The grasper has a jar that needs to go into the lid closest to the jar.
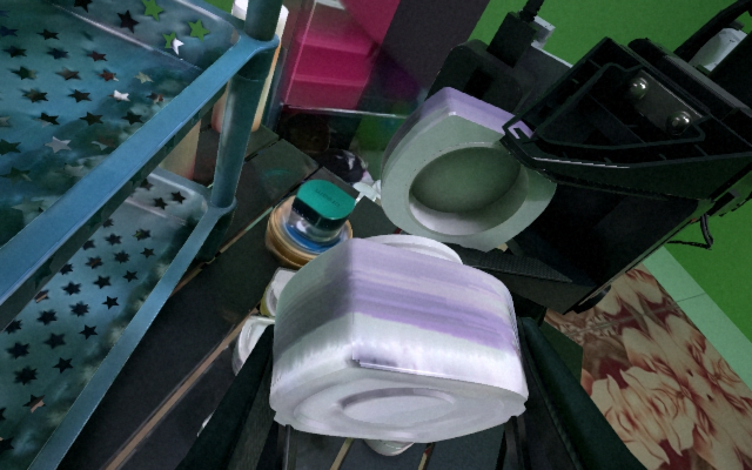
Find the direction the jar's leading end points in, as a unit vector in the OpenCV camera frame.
[-0.02, -0.81, 0.59]
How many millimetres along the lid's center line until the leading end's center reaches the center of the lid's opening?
36.8 mm
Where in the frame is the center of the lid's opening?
(467, 195)
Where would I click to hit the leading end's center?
(392, 276)
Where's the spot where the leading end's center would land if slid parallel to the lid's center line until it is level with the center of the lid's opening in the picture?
(387, 179)
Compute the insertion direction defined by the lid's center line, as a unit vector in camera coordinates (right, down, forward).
[-0.01, -0.74, 0.67]
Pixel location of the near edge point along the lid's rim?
(465, 147)
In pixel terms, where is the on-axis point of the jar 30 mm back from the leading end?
(398, 398)
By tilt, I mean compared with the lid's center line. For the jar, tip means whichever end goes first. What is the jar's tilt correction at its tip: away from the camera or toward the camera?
The tip needs 6° away from the camera.
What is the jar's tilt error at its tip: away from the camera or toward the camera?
The tip is off by 6° toward the camera.
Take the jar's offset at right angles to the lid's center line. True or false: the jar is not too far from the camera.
True
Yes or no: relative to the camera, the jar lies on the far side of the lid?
No
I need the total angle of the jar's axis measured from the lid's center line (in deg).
6°
